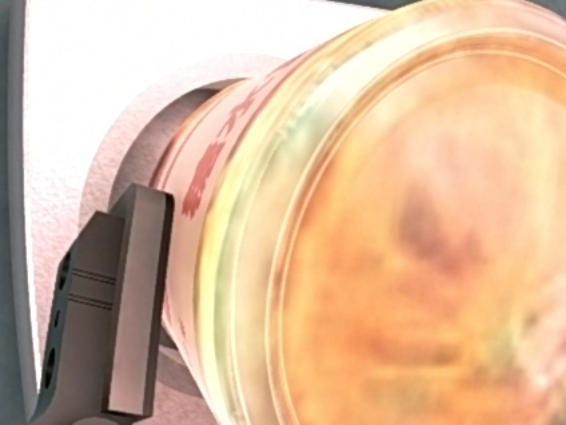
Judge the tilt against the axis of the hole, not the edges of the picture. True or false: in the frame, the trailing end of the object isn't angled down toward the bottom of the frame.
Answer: False
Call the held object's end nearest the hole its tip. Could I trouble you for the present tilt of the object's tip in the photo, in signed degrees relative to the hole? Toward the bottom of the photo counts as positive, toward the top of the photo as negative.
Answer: -3°
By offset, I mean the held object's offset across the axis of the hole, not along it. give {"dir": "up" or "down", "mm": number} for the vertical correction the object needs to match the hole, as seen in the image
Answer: {"dir": "down", "mm": 1}
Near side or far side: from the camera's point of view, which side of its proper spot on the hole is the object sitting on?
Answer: Near side
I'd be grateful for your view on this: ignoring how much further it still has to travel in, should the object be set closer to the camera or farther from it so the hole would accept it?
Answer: farther
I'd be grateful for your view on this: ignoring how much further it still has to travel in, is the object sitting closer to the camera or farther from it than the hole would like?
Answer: closer
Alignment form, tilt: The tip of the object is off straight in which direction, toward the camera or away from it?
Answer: The tip is off straight by 3° away from the camera.
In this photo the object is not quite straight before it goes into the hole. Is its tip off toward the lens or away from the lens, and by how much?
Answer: Away from the lens, 3°
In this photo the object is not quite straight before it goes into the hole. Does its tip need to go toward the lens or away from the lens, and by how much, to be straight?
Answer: Toward the lens, 3°
